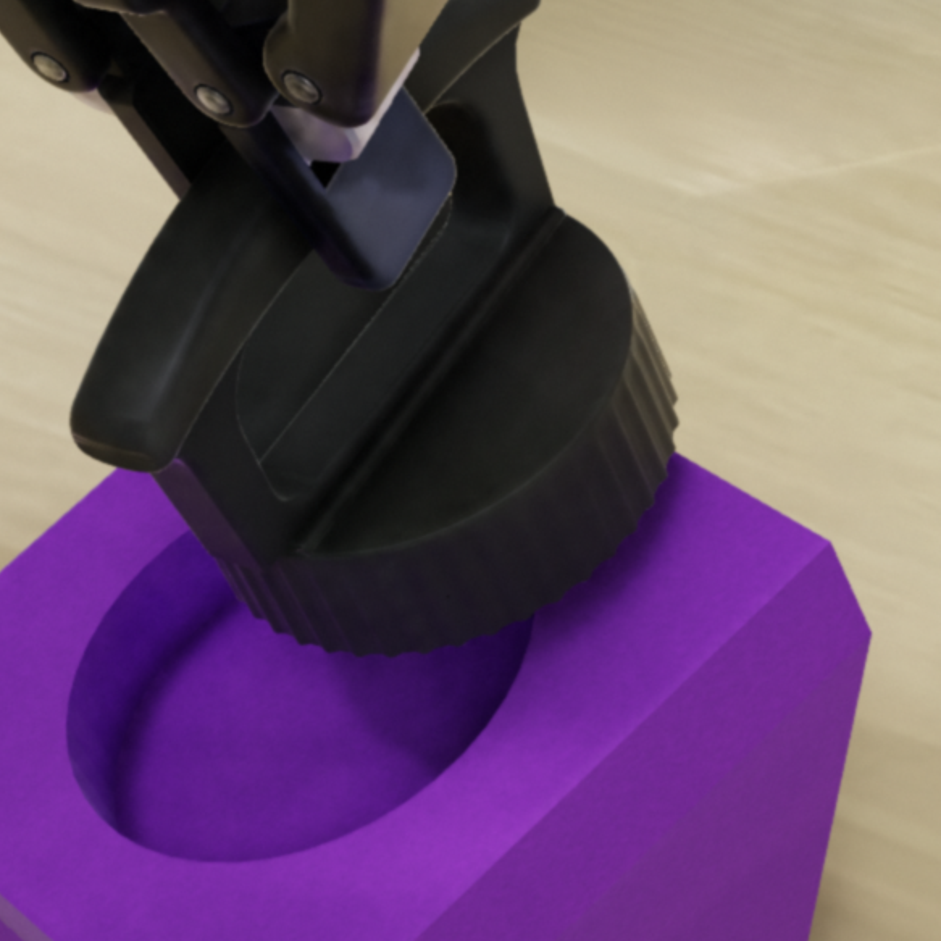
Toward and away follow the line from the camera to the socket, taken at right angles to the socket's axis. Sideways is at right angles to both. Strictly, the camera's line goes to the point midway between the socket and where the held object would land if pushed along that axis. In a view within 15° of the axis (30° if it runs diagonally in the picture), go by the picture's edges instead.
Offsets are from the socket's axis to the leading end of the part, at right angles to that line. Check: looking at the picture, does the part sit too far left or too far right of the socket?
Too far right

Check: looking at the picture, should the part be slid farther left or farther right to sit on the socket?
Farther left

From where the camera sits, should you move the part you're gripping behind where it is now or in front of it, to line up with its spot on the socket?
In front

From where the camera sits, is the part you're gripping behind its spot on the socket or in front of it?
Behind

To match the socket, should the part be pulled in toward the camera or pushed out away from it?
Pulled in

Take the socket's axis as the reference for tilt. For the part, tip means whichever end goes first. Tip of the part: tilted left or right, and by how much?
Left by 2°

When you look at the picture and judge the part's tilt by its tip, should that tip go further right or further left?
The tip should go further right.

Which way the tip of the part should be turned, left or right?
It should be turned to the right.
